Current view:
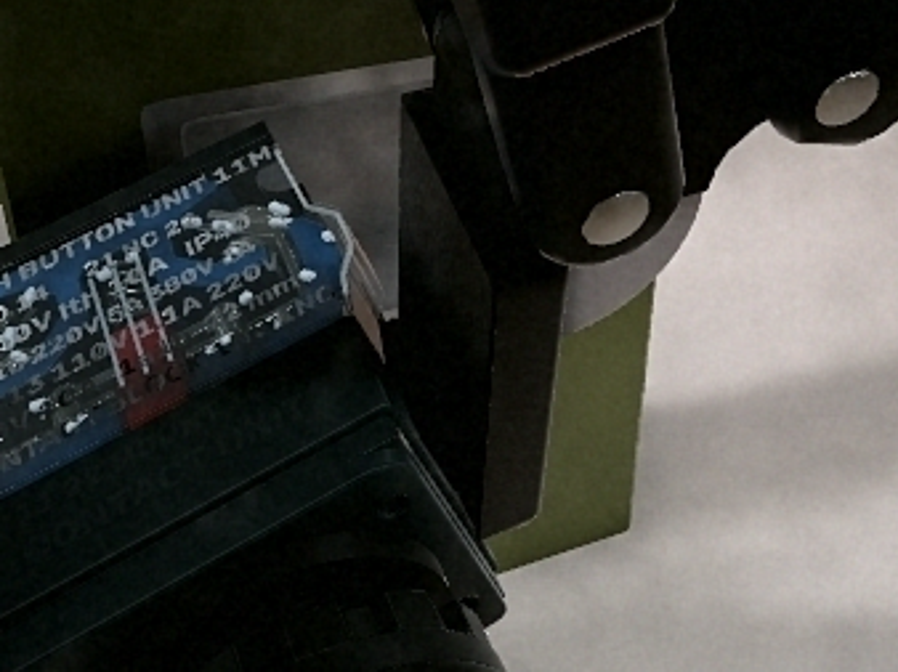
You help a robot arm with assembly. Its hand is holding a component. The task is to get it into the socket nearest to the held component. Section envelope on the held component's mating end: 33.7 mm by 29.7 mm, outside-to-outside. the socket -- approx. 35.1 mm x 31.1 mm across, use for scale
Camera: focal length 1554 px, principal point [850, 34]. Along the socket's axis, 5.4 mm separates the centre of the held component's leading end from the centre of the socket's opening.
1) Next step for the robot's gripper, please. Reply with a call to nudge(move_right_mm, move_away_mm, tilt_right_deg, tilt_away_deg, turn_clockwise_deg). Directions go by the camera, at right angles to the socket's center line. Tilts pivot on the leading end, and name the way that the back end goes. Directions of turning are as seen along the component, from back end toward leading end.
nudge(21.3, 1.8, -5, -2, 19)
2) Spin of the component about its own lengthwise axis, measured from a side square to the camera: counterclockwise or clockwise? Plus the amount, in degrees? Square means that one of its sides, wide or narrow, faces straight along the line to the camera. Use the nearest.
counterclockwise, 12.2°
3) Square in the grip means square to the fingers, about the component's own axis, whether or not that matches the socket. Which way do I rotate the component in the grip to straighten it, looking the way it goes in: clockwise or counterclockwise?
clockwise
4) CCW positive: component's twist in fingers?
+18.6°
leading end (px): [161, 295]
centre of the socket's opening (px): [378, 206]
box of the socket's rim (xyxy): [178, 59, 548, 351]
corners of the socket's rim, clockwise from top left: [178, 121], [548, 59], [539, 275], [210, 351]
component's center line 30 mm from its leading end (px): [247, 543]
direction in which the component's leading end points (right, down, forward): [-0.52, -0.57, 0.64]
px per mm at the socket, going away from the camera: 7.0
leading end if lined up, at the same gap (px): [390, 241]
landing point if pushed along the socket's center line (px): [154, 257]
